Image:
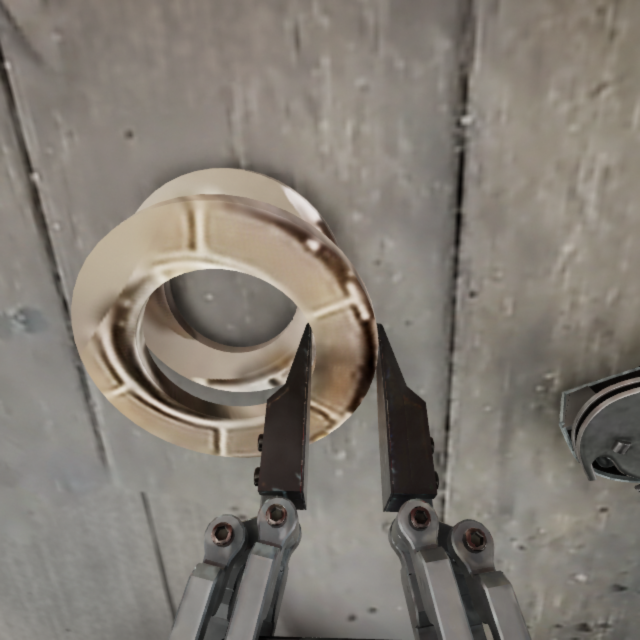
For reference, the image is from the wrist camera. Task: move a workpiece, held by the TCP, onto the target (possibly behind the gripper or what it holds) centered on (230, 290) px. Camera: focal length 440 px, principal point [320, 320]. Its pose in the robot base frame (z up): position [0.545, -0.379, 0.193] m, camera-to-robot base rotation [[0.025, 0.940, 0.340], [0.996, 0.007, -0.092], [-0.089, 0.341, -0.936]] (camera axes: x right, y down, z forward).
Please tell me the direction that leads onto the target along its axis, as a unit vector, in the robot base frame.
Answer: [0.00, 0.00, -1.00]

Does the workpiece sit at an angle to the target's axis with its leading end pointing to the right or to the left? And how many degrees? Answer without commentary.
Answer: left, 3°

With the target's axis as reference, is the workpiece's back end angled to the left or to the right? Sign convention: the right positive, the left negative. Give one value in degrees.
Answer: 3

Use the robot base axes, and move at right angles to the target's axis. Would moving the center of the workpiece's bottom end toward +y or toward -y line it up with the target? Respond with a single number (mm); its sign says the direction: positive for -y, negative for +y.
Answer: 12.2

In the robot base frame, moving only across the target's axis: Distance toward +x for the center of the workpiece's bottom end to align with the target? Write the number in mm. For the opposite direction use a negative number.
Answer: -5.7

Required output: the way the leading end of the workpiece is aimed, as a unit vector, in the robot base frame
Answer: [-0.18, -0.05, -0.98]

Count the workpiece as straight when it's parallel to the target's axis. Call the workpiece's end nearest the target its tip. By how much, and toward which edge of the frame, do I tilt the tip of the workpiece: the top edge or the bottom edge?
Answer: 11° toward the bottom edge

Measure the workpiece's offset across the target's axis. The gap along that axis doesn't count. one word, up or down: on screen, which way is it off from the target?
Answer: down

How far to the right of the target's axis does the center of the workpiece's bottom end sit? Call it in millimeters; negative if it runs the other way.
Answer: 12.3

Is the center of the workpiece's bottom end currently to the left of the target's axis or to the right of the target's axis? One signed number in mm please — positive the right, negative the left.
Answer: 12.3
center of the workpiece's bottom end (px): [230, 340]
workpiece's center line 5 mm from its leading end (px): [227, 348]
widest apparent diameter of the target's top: 236 px
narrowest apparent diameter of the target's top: 214 px
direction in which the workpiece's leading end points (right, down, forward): [0.03, -0.51, 0.86]
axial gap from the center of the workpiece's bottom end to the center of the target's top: 44.5 mm
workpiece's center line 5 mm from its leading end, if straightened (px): [226, 346]
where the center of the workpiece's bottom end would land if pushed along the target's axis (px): [258, 302]
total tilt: 11°
